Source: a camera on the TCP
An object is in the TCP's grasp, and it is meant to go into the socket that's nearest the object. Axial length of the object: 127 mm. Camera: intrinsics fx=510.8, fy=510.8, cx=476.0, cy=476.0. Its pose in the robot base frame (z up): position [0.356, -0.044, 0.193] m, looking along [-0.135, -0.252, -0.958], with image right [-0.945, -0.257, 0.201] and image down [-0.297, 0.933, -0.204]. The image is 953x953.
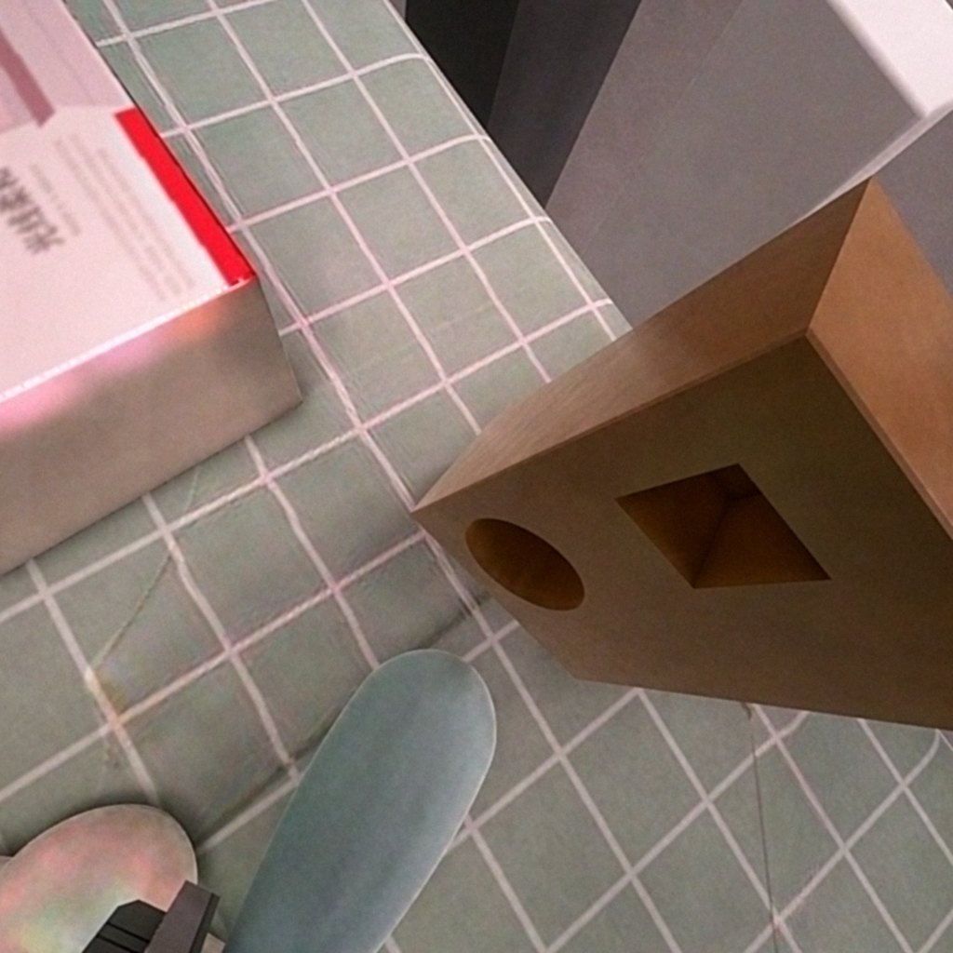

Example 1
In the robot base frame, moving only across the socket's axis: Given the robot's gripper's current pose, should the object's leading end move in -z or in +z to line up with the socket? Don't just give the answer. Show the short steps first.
Move right ≈ -0.5 mm, along [-0.91, 0.34, 0.22]
Move away from the camera ≈ -6.9 mm, along [-0.11, 0.31, -0.94]
z: -0.5 × 0.22 + -6.9 × -0.94 = 6.4 mm
=> +z

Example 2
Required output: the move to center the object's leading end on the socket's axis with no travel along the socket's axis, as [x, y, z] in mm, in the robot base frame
[1.2, -2.3, 6.4]

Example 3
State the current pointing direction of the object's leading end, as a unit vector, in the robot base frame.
[-0.34, -0.91, -0.24]

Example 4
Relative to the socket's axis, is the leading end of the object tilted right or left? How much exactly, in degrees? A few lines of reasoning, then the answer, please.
Leading end at (461, 660)
50 mm back along its center line: (309, 919)
If it were straight, that would be at (295, 910)
The difference has a component of 16.4 px right
At about 6.07 px/mm, that's 16.4 / 6.07 = 2.7 mm
Its back end leans asin(2.7 / 50) = 3° that way, so its leading end points left
=> left, 3 degrees

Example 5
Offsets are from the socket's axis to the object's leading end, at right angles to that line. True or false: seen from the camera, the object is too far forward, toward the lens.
False

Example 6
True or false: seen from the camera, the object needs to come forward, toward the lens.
True

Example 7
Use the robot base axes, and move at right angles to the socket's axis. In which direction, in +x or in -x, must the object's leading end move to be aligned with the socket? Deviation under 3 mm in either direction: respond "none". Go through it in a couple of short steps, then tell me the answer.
Move right ≈ -0.5 mm, along [-0.91, 0.34, 0.22]
Move away from the camera ≈ -6.9 mm, along [-0.11, 0.31, -0.94]
x: -0.5 × -0.91 + -6.9 × -0.11 = 1.2 mm
=> none

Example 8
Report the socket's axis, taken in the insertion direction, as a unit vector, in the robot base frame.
[-0.39, -0.89, -0.25]
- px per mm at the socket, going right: 4.4
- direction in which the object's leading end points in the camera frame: [0.50, -0.70, 0.51]
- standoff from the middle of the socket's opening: 23.7 mm
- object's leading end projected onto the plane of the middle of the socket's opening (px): (516, 578)
